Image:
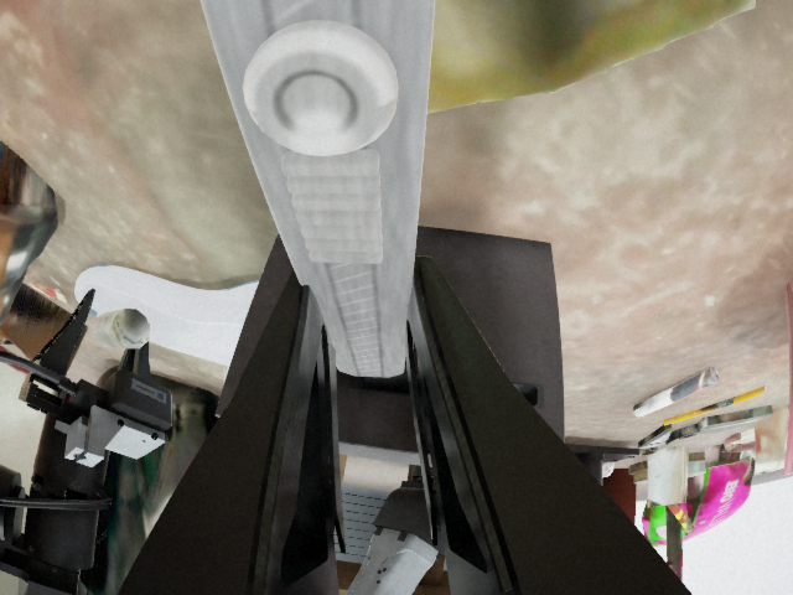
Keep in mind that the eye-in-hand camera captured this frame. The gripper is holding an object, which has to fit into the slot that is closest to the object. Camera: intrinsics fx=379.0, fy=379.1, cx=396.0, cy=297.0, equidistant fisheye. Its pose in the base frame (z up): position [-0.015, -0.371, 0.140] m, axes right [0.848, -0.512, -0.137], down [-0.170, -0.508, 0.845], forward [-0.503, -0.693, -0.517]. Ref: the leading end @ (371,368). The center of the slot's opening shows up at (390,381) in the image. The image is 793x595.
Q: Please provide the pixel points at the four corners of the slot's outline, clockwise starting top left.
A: (359,366), (424,374), (422,395), (355,386)
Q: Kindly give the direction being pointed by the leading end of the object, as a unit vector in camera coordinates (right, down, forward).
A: [-0.01, 0.47, 0.89]
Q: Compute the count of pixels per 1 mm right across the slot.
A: 3.0
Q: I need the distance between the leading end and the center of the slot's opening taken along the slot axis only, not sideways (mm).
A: 2.5 mm
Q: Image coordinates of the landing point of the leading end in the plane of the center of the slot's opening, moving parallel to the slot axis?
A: (372,371)
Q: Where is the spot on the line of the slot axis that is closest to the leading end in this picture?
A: (390,378)
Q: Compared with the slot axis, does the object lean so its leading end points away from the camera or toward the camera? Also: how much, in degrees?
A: away, 4°
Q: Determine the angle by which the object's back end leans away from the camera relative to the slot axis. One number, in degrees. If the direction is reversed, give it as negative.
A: -4
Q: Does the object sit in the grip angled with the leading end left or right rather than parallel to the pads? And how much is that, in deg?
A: 0°
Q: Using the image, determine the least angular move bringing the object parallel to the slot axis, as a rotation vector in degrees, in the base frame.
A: [-3, 2, 1]
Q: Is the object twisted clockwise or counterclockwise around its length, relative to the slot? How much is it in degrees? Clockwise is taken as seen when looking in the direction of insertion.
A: counterclockwise, 6°
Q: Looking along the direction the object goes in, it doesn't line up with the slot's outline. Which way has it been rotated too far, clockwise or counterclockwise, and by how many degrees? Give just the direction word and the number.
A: counterclockwise 6
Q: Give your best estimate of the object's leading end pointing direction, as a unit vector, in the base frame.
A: [-0.54, -0.84, -0.06]
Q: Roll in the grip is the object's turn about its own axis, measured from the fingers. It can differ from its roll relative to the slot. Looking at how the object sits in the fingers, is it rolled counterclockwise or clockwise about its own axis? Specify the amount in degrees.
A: clockwise, 8°
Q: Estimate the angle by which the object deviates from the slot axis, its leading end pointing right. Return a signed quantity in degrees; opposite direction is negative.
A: 0
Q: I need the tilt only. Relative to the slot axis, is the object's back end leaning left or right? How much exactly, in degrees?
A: 0°
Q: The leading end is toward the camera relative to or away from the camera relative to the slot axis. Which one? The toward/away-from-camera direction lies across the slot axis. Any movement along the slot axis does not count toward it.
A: away
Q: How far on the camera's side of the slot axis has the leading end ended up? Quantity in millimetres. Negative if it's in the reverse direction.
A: -4.1
